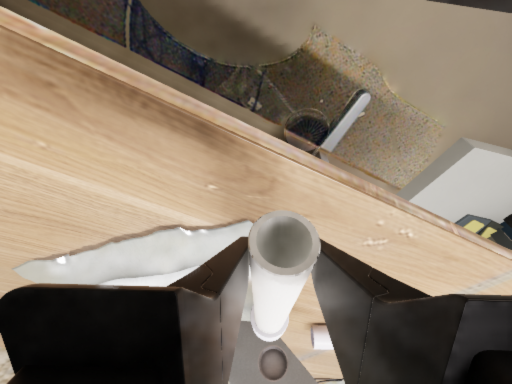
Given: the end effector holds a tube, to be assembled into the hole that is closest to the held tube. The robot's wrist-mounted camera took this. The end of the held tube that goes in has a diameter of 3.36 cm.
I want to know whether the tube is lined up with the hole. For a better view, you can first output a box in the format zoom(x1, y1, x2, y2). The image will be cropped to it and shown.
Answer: zoom(180, 194, 370, 384)
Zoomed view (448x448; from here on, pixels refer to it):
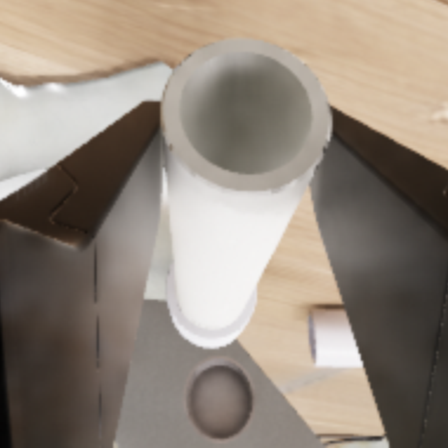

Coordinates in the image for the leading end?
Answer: (209, 299)

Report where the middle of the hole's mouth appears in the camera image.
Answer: (219, 397)

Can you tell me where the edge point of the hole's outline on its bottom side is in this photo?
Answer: (220, 439)

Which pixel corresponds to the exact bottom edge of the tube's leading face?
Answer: (211, 347)

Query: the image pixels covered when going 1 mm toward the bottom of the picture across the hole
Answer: 2.4

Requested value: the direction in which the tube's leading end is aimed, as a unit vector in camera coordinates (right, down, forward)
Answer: [0.02, 0.60, 0.80]

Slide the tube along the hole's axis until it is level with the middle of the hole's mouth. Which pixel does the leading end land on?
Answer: (222, 369)

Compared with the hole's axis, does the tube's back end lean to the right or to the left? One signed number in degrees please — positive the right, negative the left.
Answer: 5

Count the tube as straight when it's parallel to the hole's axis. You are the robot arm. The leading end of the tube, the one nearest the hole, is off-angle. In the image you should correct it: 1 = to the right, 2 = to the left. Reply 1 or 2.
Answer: 1

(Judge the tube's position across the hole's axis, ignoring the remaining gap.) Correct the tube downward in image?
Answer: Yes

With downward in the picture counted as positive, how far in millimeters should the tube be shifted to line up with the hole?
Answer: +12.3 mm

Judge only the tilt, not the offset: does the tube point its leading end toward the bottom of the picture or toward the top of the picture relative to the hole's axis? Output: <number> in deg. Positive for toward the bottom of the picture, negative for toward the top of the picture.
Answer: -11

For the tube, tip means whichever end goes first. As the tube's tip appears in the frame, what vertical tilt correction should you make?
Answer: Tip tilted down
